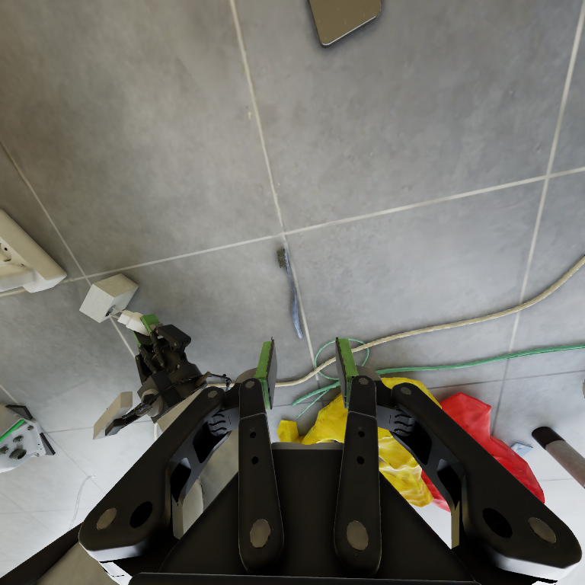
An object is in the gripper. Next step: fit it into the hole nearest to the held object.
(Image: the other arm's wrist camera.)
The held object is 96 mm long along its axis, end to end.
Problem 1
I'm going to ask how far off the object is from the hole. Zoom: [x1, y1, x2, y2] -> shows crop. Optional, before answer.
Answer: [80, 280, 180, 380]
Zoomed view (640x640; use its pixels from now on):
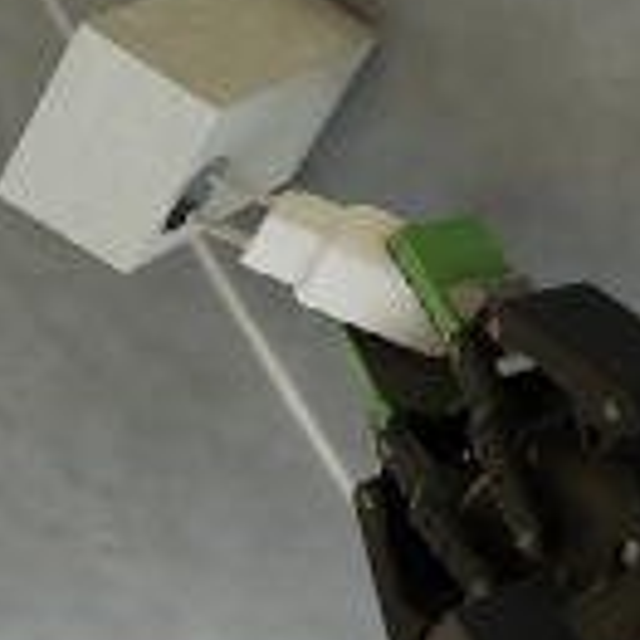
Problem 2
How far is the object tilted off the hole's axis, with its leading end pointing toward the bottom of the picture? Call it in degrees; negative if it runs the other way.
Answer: 10
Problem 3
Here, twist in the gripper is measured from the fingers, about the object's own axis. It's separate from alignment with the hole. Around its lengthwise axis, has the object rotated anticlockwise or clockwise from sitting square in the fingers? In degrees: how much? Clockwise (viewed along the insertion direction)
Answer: 3° anticlockwise
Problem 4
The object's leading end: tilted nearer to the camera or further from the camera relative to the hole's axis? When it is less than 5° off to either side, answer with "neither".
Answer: nearer
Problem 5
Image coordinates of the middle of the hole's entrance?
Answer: x=195, y=194
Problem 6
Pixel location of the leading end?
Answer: x=200, y=195
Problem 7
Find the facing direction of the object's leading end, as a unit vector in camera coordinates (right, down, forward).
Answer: [-0.75, -0.52, -0.42]
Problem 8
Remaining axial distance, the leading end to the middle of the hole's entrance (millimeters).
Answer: 0.9 mm
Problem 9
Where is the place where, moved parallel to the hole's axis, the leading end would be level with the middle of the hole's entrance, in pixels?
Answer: x=197, y=193
